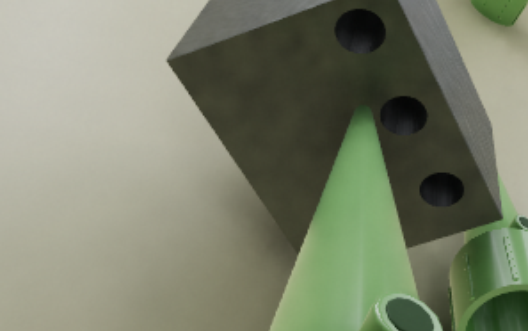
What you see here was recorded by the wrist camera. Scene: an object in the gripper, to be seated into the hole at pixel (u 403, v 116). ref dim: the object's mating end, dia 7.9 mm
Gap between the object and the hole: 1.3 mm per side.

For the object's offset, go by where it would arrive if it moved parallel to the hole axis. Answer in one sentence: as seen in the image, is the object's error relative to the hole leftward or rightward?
Its error is leftward.
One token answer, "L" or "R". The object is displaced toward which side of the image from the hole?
L
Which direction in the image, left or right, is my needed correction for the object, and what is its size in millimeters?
Right, 8.8 mm
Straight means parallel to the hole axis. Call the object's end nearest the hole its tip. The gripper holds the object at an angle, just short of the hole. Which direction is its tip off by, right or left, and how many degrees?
Left, 3.0 degrees
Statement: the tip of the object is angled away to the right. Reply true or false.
false
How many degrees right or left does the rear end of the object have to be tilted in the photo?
3.0° left.
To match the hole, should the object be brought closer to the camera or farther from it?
Farther
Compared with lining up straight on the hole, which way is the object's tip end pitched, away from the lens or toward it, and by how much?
Away from the lens, 13.7°
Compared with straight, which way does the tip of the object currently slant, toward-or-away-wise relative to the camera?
Away from the camera
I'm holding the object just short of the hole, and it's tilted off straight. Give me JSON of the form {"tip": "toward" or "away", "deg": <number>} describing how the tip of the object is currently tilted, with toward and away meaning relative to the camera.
{"tip": "away", "deg": 13.7}
